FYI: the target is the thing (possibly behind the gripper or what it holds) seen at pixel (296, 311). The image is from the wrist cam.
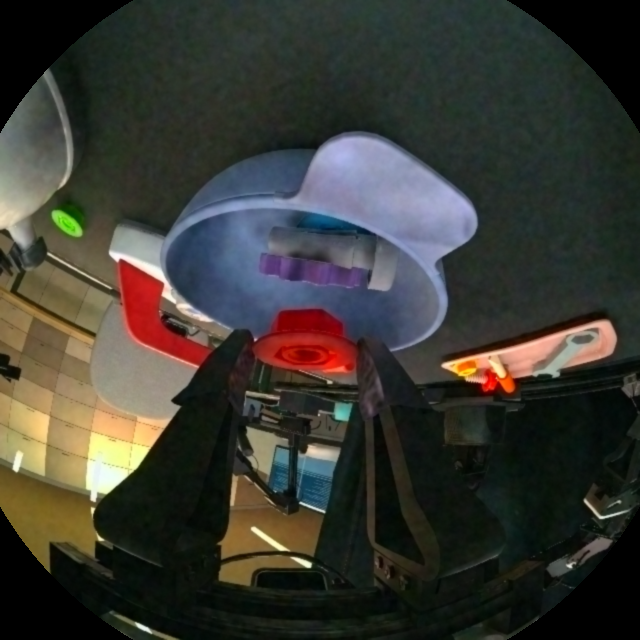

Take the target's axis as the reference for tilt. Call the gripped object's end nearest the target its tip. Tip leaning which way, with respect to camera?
Away from the camera.
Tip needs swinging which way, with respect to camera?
Toward the camera.
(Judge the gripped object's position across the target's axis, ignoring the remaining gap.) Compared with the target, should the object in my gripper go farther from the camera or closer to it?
It should go farther from the camera.
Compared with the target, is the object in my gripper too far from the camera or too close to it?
It's too close to the camera.
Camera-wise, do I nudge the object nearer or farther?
farther
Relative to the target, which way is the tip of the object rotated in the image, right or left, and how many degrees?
Left, 7.9 degrees
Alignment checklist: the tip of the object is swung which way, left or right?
left
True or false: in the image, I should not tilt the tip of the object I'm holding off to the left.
True
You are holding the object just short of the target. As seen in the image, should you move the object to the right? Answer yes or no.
No
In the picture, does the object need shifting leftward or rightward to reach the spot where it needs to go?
It needs shifting leftward.
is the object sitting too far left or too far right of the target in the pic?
too far right
